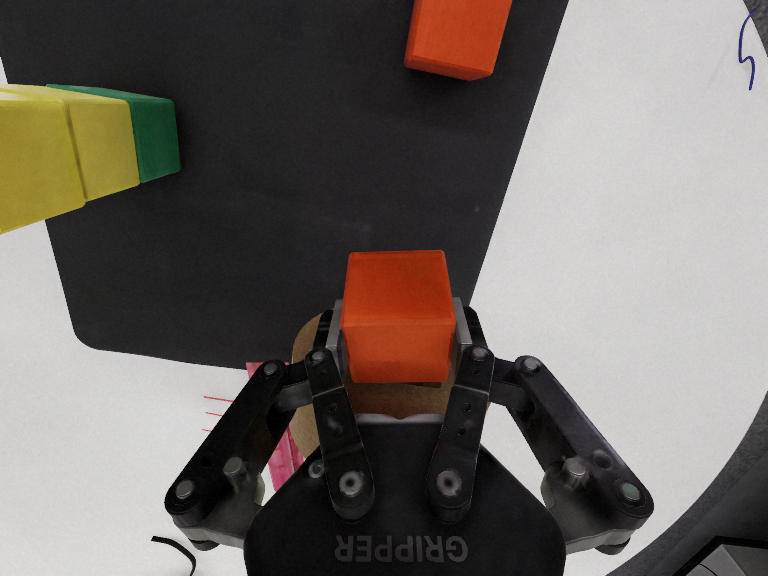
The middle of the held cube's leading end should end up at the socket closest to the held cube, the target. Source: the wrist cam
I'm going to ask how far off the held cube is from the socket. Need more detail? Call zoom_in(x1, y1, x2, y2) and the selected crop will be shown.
zoom_in(280, 180, 500, 400)
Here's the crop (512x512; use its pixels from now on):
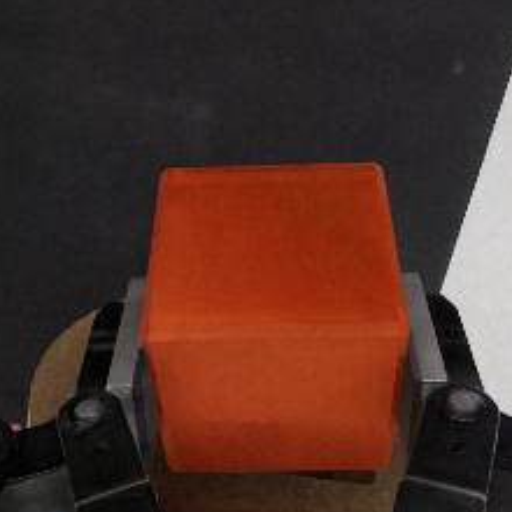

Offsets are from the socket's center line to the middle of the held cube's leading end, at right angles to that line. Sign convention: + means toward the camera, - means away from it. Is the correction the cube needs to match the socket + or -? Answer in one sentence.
The correction is -.

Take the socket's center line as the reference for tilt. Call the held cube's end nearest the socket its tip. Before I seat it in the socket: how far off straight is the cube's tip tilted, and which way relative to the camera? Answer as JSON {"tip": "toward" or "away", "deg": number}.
{"tip": "away", "deg": 20}

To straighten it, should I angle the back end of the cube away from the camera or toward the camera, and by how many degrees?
Away from the camera, 20 degrees
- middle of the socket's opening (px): (267, 404)
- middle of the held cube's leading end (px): (276, 384)
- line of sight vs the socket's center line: 53°
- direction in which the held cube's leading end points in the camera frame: [0.05, 0.71, 0.70]
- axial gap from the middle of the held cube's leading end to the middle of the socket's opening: 1.2 cm
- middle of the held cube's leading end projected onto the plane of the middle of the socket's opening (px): (267, 422)
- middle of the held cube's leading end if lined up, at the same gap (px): (276, 366)
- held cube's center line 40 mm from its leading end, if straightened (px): (311, 239)
